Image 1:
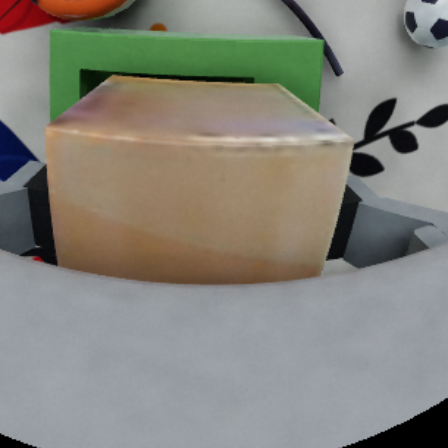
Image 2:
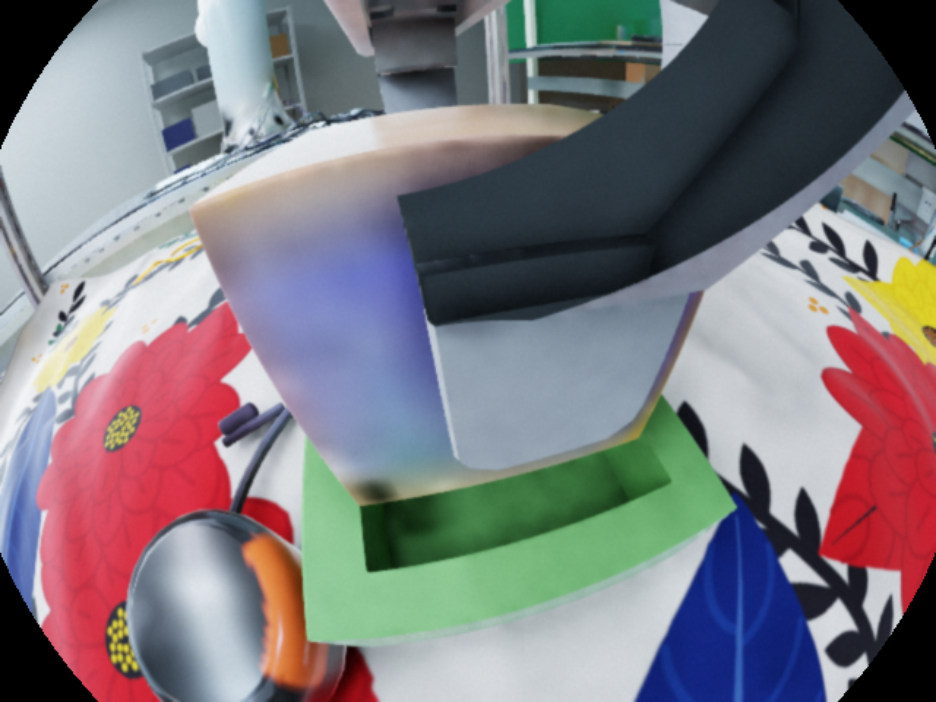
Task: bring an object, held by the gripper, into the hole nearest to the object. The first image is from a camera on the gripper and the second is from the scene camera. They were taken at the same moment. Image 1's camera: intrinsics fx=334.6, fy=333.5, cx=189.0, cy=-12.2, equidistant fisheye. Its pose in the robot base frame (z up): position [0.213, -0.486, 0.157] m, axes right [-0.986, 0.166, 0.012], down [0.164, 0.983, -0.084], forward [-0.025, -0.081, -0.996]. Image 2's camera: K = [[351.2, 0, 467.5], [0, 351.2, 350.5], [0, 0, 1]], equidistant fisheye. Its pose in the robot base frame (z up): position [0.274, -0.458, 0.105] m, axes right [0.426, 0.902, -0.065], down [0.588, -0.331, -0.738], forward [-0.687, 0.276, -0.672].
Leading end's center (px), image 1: (191, 158)
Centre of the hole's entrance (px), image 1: (163, 156)
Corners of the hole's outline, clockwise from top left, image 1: (79, 68), (254, 76), (241, 224), (85, 215)
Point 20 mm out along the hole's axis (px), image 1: (159, 180)
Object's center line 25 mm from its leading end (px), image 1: (191, 192)
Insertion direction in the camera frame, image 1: [-0.01, 0.08, 1.00]
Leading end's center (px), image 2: (474, 372)
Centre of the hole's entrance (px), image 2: (489, 410)
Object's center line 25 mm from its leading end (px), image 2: (468, 284)
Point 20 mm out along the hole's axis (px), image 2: (486, 345)
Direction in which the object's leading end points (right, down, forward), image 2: [0.06, 0.73, 0.68]
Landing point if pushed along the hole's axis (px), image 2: (474, 380)
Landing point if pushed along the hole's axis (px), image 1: (190, 155)
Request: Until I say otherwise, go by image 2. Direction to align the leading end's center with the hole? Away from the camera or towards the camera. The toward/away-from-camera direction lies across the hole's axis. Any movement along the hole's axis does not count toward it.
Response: Towards
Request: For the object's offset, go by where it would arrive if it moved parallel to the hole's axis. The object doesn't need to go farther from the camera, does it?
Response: No, it doesn't.
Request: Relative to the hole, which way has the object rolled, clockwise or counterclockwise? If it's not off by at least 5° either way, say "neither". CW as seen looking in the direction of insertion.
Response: neither
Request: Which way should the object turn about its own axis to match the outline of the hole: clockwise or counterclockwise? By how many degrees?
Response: 1° counterclockwise
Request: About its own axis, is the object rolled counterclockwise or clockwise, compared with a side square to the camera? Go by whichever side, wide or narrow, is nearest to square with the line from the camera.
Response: Counterclockwise
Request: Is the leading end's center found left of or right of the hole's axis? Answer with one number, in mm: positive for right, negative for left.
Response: -3
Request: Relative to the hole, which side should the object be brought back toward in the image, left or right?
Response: Right
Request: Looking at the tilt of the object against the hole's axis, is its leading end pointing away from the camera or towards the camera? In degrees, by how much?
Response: 0°
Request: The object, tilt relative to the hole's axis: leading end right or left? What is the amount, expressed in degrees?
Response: 0°
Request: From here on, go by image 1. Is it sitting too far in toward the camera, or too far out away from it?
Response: Too far in toward the camera
